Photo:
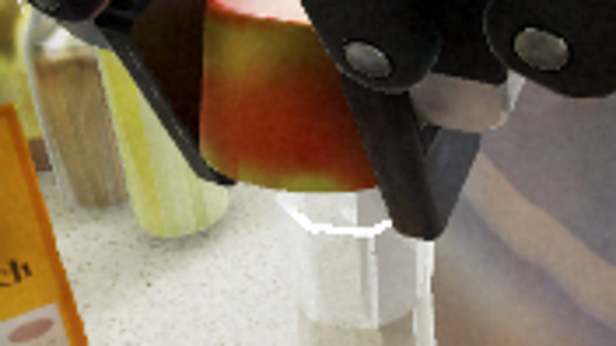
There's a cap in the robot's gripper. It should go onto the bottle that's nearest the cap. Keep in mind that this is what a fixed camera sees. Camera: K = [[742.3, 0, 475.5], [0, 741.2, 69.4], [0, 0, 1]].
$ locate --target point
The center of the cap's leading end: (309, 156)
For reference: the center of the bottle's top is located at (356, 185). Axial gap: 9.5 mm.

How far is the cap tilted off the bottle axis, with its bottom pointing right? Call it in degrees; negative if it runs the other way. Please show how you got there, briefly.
Bottom at (309, 156)
10 mm back along its center line: (315, 91)
If it were straight, that would be at (303, 97)
The difference has a component of 11.6 px right
At about 7.11 px/mm, that's 11.6 / 7.11 = 1.6 mm
Its back end leans asin(1.6 / 10) = 9° that way, so its bottom points left
=> -9
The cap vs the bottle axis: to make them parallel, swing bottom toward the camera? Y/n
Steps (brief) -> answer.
If it were straight, the cap would be seen about 57° from end-on
It's seen about 70° from end-on
Its back end leans 70 - 57 = 13° away from the camera, so its bottom points toward the camera
=> no
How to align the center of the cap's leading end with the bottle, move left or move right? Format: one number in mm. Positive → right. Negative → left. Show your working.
Bottom at (309, 156), bottle at (356, 185)
Gap along the axis ≈ 9.5 mm
Pushed straight on, it lands at (314, 207)
Its miss has a component of 44.1 px left
Scale that way ≈ 6.45 px/mm
Offset = 44.1 / 6.45 = 6.8 mm
=> 6.8
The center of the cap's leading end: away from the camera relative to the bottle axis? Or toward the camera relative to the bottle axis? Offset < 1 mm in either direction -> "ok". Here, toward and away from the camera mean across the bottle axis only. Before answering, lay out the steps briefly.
Bottom at (309, 156), bottle at (356, 185)
Gap along the axis ≈ 9.5 mm
Pushed straight on, it lands at (314, 207)
Its miss has a component of 17.4 px toward the camera
Scale that way ≈ 3.8 px/mm
Offset = 17.4 / 3.8 = 4.6 mm
=> toward
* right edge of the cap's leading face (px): (411, 161)
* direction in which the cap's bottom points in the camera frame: [-0.13, 0.97, 0.21]
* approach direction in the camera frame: [-0.02, 0.89, 0.46]
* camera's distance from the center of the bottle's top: 12.3 cm
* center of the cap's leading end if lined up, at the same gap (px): (353, 135)
